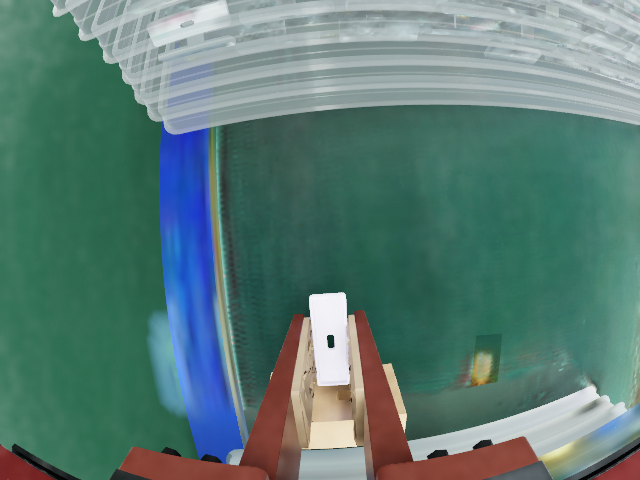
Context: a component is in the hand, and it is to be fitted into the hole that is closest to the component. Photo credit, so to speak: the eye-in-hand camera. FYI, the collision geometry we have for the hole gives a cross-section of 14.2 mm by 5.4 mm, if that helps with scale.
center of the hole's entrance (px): (355, 394)
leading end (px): (333, 383)
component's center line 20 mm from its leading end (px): (330, 337)
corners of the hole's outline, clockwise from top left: (336, 391), (372, 387), (374, 397), (336, 400)
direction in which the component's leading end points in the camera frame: [0.08, 0.98, 0.19]
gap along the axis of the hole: 7 mm
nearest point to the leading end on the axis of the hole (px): (354, 381)
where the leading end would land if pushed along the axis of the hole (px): (335, 396)
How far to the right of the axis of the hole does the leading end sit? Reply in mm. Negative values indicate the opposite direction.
-8
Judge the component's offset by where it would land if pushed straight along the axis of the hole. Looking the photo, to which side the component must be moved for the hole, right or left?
Right
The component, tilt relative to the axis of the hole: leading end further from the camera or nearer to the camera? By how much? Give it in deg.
5° nearer
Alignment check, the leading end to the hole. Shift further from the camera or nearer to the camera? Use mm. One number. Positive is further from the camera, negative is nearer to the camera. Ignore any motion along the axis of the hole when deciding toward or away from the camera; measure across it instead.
0
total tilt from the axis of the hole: 5°
